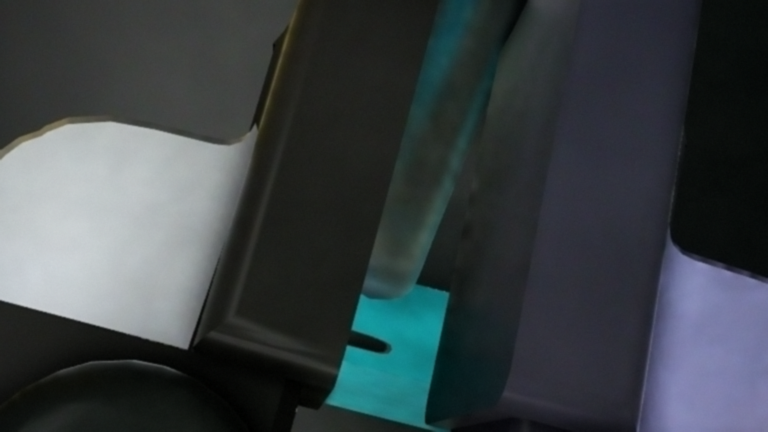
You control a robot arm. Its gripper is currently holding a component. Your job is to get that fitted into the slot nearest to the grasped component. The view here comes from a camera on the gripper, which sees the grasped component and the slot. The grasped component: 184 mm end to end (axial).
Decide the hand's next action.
Tilt the component's back end 4.6° away from the camera, pivoting on its leading end. Move the component 0.8 mm left and 2.2 mm toward the camera. Then push it straight in.
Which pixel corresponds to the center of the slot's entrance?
(346, 336)
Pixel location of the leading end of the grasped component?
(361, 292)
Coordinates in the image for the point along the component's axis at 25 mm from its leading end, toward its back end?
(378, 241)
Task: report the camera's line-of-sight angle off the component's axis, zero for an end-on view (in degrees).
17.6
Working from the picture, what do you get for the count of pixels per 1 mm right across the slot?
5.2
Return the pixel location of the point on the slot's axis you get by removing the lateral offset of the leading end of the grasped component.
(354, 302)
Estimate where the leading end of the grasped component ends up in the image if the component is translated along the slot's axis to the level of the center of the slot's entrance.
(353, 327)
